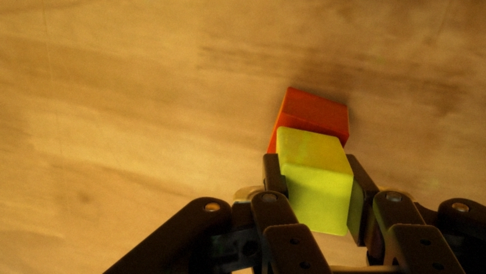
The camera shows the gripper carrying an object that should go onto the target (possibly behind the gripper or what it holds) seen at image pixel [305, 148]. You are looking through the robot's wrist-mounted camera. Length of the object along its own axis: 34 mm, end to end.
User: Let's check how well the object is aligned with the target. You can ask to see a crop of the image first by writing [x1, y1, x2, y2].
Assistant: [230, 90, 410, 270]
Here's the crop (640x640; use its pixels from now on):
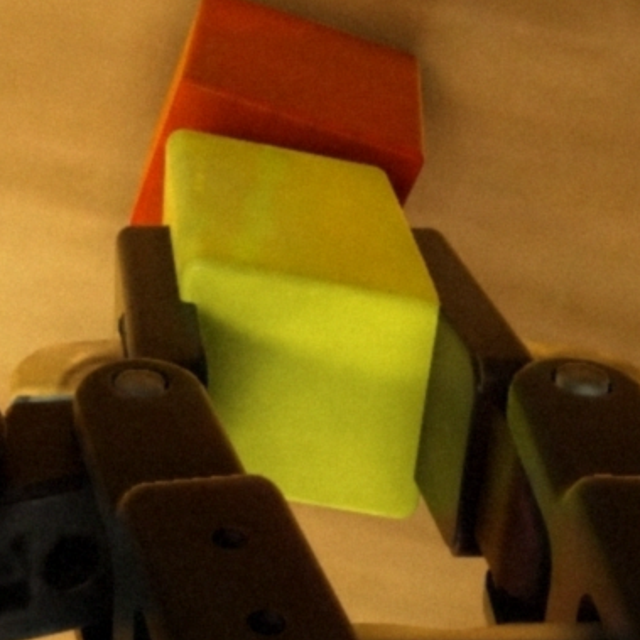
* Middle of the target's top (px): (266, 207)
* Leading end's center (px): (269, 244)
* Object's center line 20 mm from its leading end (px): (290, 327)
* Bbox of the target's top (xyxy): [117, 74, 429, 330]
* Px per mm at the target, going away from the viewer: 6.6
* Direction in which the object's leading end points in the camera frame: [0.02, -0.44, 0.90]
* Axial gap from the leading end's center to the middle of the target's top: 5.0 mm
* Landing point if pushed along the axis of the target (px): (271, 225)

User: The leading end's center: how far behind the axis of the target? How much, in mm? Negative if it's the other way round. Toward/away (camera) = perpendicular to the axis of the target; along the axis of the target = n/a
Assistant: 2.7

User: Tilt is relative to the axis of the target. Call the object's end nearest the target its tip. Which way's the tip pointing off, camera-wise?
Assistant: Away from the camera.

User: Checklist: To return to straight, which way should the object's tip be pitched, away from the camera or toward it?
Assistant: The tip should be pitched 3.1° toward the camera.
